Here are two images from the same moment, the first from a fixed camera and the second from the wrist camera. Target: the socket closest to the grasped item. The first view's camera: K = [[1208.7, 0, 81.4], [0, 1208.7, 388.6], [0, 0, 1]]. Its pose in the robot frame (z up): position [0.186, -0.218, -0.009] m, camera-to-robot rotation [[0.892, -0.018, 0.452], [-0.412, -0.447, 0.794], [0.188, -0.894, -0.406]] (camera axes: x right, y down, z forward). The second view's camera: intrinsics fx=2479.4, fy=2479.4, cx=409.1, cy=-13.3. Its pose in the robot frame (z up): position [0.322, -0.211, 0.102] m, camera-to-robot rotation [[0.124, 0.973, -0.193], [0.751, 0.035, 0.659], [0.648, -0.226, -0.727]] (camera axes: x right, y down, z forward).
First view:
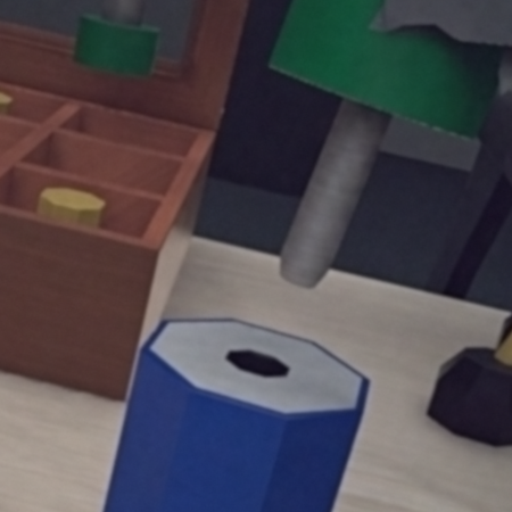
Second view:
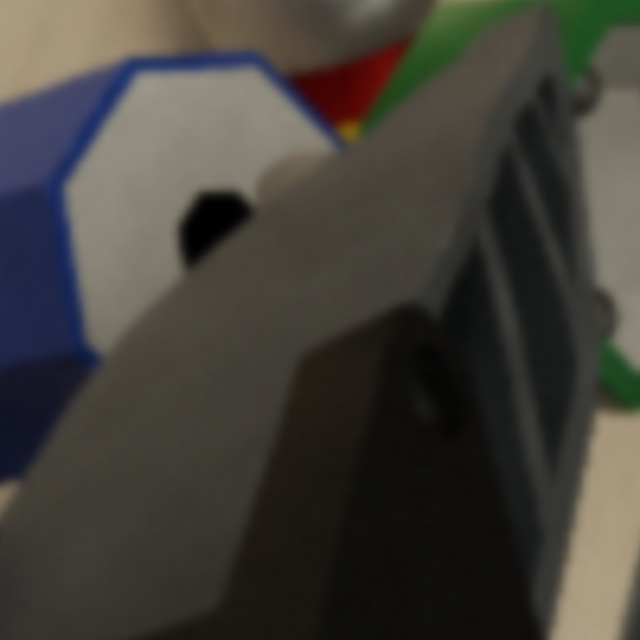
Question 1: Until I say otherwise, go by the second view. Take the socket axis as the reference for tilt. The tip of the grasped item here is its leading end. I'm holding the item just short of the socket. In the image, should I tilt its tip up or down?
Down
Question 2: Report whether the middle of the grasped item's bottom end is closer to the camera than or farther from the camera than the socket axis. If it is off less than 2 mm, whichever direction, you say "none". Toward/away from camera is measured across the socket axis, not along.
closer
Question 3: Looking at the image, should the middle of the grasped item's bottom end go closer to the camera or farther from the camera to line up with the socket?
farther
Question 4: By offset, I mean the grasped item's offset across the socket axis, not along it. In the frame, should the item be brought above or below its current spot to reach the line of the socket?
Below
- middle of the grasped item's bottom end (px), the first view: (296, 282)
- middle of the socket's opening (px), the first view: (257, 363)
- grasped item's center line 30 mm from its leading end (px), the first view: (376, 88)
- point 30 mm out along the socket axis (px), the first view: (306, 183)
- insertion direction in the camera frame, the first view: [-0.19, 0.89, 0.41]
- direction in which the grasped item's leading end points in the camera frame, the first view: [-0.32, 0.89, 0.32]
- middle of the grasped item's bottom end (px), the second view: (279, 196)
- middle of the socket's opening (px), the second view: (226, 247)
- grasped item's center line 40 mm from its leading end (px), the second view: (624, 192)
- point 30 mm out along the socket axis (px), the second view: (442, 192)
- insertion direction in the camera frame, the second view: [-0.65, 0.23, 0.73]
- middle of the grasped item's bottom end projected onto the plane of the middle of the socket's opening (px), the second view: (166, 226)
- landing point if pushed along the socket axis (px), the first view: (268, 381)
